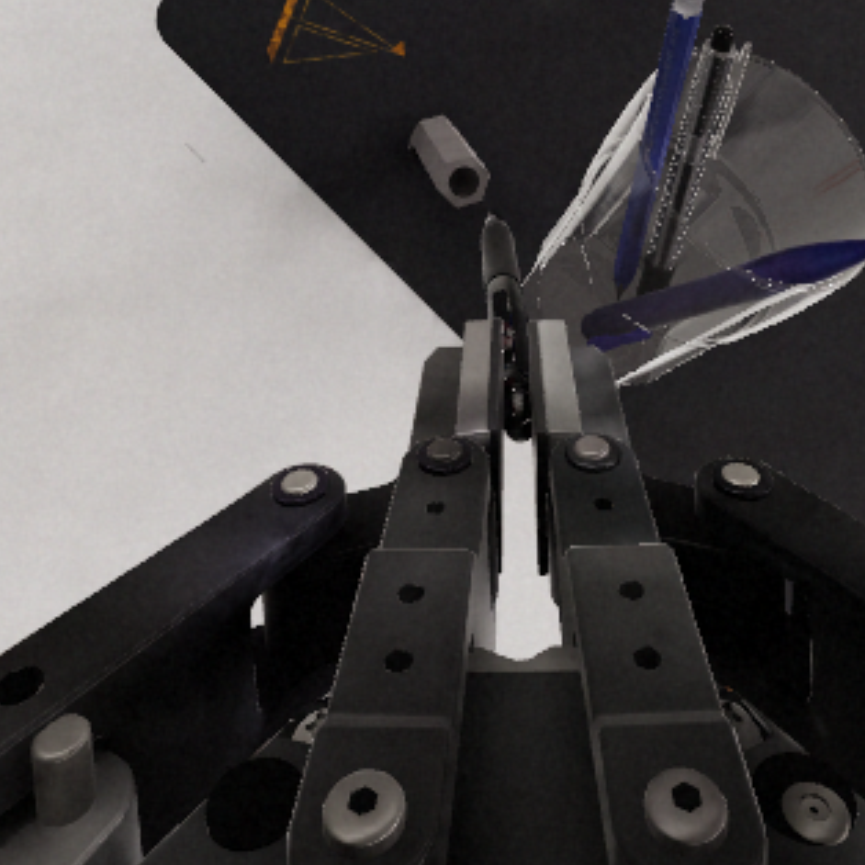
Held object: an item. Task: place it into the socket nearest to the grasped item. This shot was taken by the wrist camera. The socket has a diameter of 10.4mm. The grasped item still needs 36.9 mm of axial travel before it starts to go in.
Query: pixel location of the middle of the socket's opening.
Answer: (464, 182)

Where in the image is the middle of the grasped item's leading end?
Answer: (493, 211)

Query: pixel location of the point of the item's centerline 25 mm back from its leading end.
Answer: (496, 236)

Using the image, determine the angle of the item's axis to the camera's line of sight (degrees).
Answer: 15.4

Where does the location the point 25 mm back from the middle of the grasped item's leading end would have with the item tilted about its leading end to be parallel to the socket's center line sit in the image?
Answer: (513, 241)

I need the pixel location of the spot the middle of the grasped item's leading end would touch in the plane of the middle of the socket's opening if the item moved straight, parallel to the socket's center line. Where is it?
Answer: (468, 175)

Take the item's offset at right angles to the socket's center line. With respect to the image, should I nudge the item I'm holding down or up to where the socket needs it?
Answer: down

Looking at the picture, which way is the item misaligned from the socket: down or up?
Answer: Up

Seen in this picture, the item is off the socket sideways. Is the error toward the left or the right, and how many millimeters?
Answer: Toward the right, 1.6 mm

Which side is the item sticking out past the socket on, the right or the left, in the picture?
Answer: right

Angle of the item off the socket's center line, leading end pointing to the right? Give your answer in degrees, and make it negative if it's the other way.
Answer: 10.7

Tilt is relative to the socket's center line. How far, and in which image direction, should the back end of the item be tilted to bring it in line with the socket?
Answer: 10.7° to the right

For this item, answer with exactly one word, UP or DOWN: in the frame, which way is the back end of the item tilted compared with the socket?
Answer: UP

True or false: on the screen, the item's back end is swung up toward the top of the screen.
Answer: True

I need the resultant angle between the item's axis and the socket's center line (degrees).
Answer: 11.2
